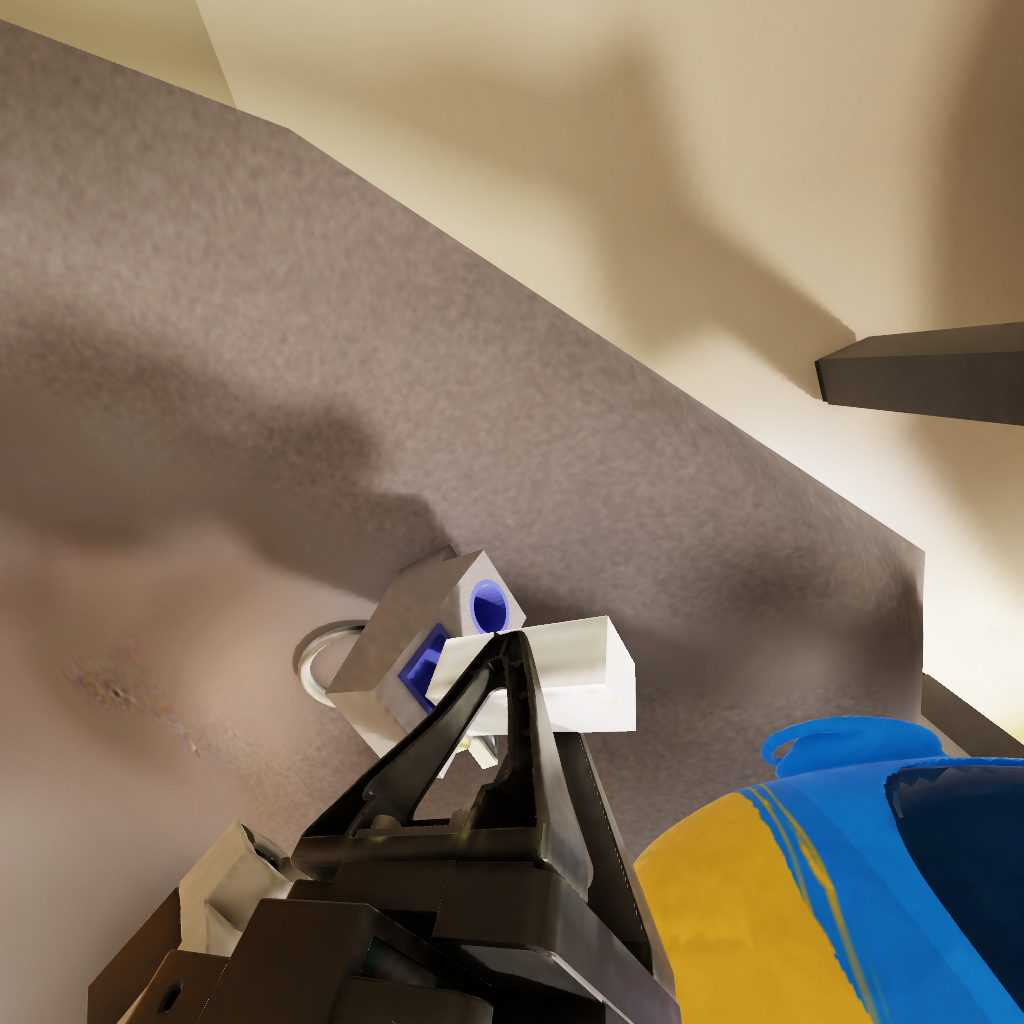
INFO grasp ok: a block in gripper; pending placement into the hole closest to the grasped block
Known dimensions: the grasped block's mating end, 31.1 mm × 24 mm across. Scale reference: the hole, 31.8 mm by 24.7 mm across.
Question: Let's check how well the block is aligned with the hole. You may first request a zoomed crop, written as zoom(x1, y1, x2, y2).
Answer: zoom(340, 470, 730, 860)
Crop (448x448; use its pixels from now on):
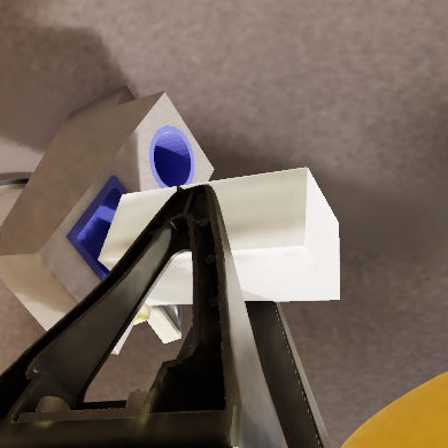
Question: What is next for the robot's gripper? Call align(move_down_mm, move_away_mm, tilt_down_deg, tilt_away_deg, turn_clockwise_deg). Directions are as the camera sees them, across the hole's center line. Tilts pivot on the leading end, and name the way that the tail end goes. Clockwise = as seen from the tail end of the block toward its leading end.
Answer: align(-2.4, 4.8, 0, -9, 13)
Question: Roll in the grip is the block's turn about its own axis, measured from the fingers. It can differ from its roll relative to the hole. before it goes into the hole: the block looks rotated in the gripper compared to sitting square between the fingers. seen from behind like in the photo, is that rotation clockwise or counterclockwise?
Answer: counterclockwise
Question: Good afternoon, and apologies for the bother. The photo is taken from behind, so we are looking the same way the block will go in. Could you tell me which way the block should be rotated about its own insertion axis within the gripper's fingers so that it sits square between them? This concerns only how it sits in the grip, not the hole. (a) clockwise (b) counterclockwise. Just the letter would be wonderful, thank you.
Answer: a
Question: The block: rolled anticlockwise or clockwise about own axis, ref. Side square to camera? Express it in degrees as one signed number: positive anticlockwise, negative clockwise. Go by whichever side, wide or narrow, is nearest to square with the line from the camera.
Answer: -30
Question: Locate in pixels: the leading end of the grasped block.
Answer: [135, 248]
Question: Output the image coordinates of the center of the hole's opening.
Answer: [120, 241]
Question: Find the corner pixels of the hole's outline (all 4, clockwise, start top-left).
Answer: [115, 185], [158, 245], [127, 302], [76, 237]
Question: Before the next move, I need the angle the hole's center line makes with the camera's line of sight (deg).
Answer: 43°
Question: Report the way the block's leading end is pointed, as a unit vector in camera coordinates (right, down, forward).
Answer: [-0.87, 0.23, 0.44]
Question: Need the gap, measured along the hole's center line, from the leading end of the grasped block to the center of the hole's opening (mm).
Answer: 12.3 mm
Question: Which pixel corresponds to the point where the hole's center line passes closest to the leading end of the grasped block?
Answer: [145, 239]
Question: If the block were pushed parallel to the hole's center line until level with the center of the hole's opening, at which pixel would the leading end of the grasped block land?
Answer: [111, 249]
